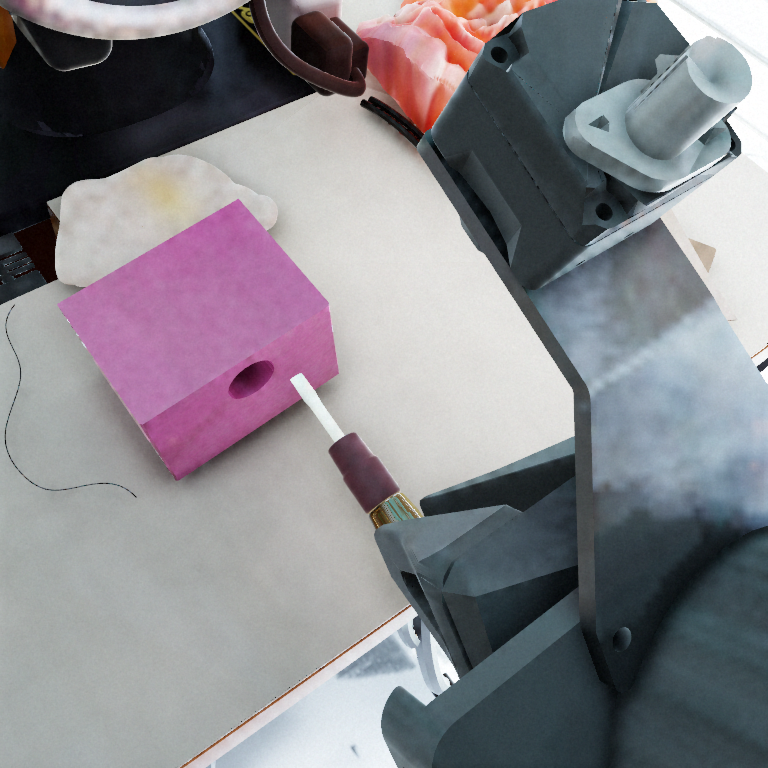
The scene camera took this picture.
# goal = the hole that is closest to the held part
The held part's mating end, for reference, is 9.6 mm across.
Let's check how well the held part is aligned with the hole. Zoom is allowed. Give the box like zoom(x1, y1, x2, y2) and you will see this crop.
zoom(150, 250, 410, 510)
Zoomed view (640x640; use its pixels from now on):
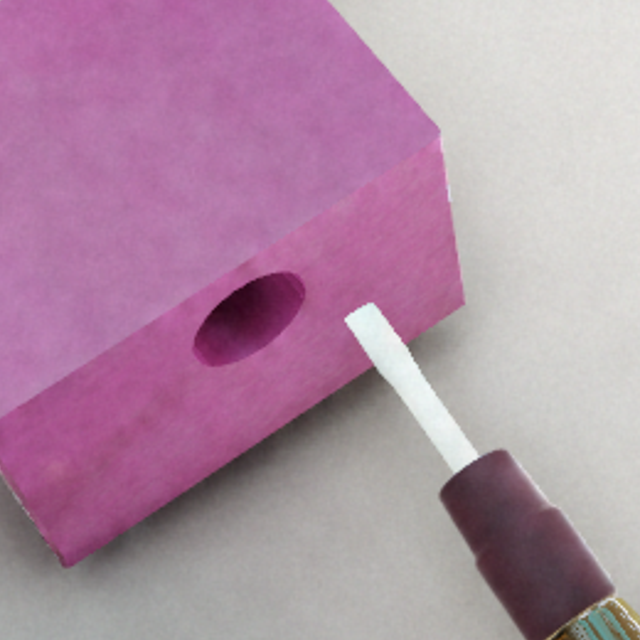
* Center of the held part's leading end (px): (358, 310)
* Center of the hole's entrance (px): (250, 319)
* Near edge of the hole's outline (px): (228, 295)
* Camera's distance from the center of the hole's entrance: 24.6 cm
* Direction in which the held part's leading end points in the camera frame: [-0.57, -0.79, 0.23]
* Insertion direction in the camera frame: [-0.60, -0.70, 0.38]
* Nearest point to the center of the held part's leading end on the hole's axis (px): (292, 373)
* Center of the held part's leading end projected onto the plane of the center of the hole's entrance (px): (315, 257)
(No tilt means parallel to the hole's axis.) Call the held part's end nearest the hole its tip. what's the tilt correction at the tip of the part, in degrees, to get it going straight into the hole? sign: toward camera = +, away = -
-9°
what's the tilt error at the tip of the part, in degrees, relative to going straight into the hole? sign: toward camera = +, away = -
+9°
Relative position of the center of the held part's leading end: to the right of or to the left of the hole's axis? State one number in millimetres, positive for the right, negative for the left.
10
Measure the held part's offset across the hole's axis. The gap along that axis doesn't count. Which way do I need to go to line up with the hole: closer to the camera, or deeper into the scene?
Deeper into the scene.
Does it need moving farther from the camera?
Yes.
